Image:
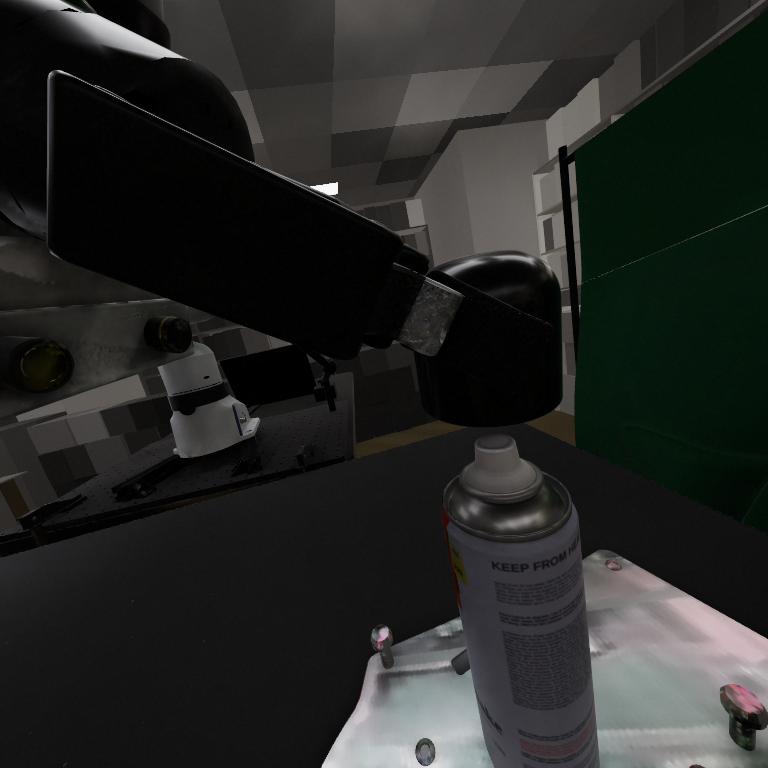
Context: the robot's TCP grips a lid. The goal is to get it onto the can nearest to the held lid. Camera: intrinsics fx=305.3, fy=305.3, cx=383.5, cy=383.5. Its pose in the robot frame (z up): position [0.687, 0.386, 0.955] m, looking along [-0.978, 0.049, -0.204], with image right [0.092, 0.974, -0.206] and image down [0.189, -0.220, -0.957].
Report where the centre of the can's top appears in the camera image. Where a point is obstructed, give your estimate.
(494, 441)

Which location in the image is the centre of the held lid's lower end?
(486, 393)

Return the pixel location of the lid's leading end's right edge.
(560, 388)

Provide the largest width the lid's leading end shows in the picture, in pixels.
142 px

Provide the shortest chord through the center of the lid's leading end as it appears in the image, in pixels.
57 px

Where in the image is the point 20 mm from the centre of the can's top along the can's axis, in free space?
(487, 393)

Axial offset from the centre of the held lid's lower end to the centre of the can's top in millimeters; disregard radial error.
18.2 mm

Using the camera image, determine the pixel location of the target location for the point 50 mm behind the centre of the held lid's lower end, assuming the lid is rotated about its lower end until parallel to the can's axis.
(468, 265)

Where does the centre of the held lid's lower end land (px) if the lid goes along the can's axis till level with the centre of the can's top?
(492, 435)

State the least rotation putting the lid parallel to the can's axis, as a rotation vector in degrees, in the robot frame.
[0, -8, 0]

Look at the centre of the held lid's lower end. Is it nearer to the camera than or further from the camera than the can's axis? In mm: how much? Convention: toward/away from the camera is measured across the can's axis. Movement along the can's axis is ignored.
Further, 5.7 mm

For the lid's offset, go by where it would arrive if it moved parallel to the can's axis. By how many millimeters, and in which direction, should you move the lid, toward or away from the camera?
5.7 mm toward the camera

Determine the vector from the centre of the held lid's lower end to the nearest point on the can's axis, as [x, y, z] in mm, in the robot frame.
[5.4, -1.8, 0.0]

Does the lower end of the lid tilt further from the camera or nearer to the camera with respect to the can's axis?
Further

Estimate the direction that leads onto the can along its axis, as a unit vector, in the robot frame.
[0.00, 0.00, -1.00]

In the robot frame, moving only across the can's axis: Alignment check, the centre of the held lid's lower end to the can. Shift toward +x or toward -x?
+x

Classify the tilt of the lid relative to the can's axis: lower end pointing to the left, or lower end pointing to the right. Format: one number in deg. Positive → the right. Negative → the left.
-3

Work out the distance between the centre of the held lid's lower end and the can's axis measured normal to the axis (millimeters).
5.7 mm
